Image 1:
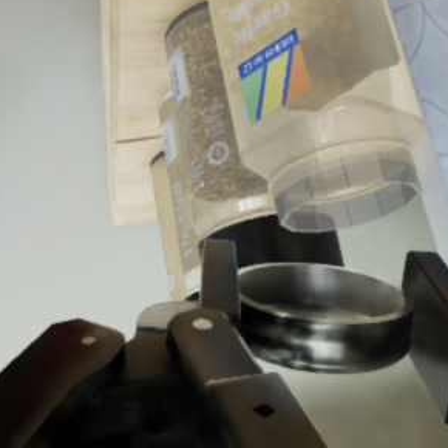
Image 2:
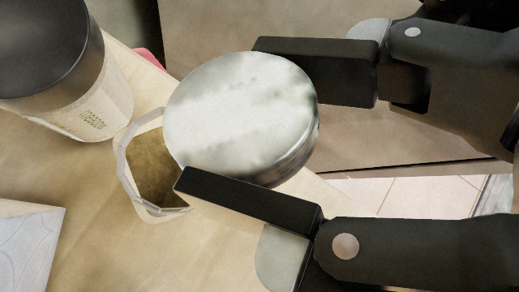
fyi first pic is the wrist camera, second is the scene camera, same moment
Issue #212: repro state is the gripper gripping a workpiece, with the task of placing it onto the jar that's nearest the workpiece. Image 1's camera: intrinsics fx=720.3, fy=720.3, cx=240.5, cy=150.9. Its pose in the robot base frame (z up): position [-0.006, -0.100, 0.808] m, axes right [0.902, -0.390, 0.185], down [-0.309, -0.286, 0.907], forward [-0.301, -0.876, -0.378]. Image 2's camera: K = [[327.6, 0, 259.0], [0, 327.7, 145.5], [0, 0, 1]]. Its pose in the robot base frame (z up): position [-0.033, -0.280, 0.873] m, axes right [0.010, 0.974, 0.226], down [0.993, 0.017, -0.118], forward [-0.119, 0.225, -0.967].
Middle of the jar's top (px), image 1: x=350, y=208
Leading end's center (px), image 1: x=318, y=288
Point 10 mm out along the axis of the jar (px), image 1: x=359, y=244
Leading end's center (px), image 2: x=245, y=128
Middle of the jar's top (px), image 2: x=174, y=158
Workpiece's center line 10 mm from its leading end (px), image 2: x=238, y=108
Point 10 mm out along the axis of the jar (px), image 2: x=173, y=156
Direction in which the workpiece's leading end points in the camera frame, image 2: [0.16, 0.51, 0.84]
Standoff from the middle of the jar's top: 0.022 m
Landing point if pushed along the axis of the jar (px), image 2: x=234, y=138
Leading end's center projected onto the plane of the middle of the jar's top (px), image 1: x=298, y=198
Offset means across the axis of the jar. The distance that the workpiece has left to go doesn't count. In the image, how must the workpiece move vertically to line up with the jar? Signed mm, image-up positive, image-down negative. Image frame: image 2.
-8 mm
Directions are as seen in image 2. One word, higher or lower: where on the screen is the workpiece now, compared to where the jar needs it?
higher
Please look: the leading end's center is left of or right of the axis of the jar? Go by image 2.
Right
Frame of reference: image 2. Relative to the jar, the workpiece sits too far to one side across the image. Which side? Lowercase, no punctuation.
right
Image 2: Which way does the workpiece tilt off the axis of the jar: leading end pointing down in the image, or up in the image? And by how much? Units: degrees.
Down, 24.0 degrees
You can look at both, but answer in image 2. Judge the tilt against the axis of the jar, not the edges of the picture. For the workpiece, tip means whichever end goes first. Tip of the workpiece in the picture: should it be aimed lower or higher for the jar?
higher
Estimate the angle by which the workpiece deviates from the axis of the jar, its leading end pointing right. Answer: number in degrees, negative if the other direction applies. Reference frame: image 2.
+21.2
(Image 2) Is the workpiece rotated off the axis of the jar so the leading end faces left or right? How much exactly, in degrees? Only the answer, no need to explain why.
Right, 21.2 degrees
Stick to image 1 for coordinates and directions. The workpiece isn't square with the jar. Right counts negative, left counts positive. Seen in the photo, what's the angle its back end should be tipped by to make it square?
-18.6°
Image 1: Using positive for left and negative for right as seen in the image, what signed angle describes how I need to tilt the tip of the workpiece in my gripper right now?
18.6°
